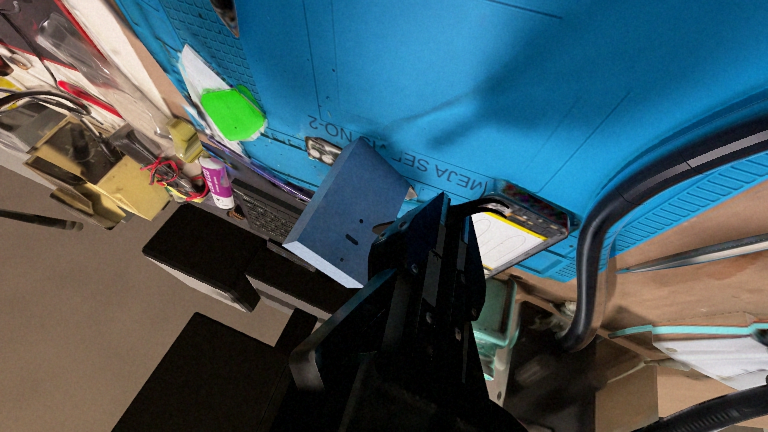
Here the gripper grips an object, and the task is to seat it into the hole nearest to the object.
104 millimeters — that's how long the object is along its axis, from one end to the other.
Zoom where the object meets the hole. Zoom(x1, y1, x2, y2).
zoom(320, 200, 420, 300)
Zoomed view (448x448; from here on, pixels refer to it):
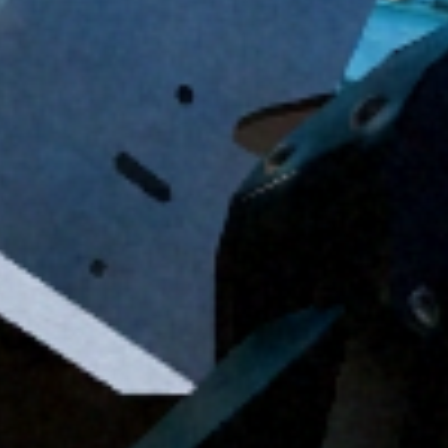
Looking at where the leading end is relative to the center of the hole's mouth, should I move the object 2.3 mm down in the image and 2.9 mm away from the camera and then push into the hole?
No. That move goes the wrong way. Swing the object's rear end 4.9 degrees away from the camera, pivoting on its leading end. Shift the object 2.3 mm down in the image and 2.9 mm towards the camera. Then push it straight in.
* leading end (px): (244, 141)
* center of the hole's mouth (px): (143, 178)
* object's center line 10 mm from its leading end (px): (278, 133)
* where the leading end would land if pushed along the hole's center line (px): (153, 162)
